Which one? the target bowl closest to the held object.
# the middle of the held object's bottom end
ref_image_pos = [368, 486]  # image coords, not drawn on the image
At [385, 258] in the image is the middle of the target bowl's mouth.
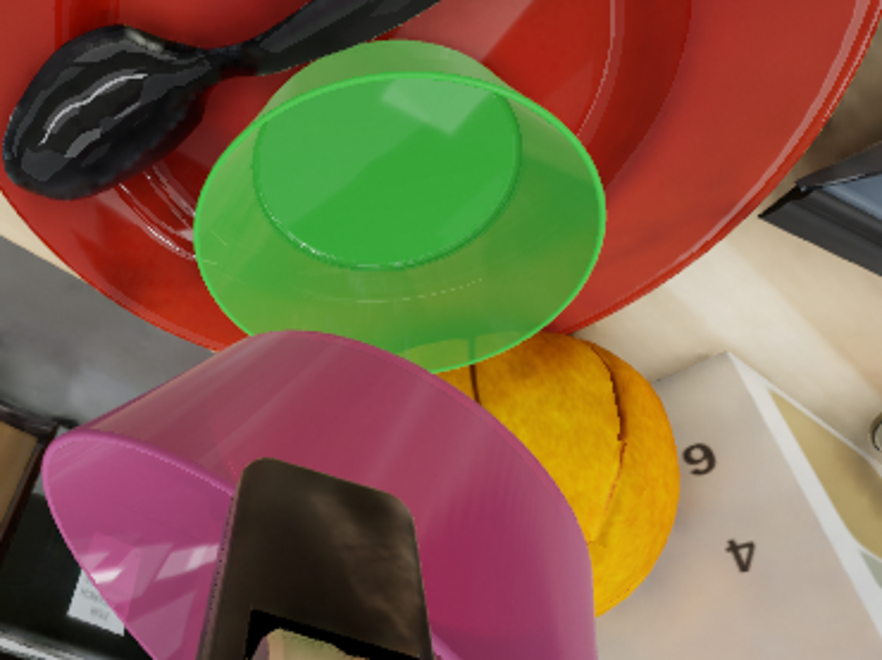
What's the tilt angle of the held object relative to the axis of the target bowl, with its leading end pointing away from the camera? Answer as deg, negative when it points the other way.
+11.0
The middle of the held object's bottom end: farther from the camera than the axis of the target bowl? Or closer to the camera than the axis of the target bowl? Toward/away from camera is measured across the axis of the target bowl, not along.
farther
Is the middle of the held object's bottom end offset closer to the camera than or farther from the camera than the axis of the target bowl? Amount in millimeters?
13.7 mm farther
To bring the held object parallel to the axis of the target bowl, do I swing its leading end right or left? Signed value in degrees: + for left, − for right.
+26.2
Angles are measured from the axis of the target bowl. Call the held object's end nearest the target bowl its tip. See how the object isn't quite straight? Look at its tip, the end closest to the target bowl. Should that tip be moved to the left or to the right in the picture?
Left
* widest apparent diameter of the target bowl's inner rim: 398 px
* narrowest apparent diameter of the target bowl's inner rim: 290 px
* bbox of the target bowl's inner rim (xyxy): [201, 79, 597, 371]
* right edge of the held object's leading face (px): [587, 583]
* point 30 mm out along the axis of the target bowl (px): [389, 333]
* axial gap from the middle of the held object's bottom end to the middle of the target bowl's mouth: 66.8 mm
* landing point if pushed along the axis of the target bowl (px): [364, 290]
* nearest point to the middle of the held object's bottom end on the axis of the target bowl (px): [397, 459]
